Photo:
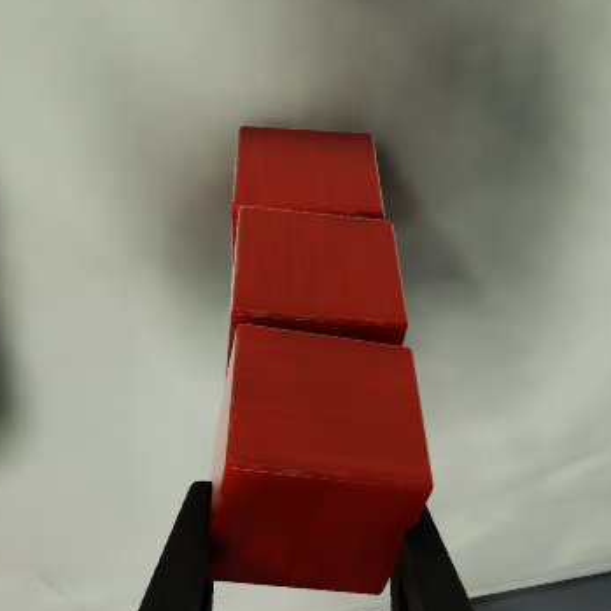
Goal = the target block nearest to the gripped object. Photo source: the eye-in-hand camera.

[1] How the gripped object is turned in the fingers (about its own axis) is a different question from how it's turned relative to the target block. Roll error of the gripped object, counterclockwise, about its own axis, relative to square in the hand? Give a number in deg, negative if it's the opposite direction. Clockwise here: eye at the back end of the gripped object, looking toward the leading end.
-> -10
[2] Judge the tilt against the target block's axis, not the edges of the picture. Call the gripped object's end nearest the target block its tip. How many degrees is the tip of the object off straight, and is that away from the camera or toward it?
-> 3°, away from the camera
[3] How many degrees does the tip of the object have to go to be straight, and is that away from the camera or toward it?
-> 3°, toward the camera
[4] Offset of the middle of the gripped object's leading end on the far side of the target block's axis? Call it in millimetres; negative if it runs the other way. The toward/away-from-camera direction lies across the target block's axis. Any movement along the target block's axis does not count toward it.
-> 2
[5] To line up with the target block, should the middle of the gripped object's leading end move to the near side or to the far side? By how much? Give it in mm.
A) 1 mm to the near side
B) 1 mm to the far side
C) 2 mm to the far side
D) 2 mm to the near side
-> D
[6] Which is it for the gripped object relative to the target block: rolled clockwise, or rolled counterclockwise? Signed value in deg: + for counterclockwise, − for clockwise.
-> -4
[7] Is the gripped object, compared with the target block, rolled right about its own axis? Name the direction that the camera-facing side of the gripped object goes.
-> Yes
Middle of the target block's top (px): (310, 378)
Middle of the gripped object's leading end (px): (309, 393)
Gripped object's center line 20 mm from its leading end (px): (310, 481)
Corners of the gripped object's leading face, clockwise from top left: (237, 319), (414, 344), (370, 456), (213, 438)
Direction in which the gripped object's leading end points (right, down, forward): [-0.04, -0.65, 0.76]
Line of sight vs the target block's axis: 48°
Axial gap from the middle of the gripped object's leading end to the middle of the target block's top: 3 mm
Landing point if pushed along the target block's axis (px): (309, 383)
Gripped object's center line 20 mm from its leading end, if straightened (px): (311, 484)
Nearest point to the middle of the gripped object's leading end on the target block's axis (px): (310, 388)
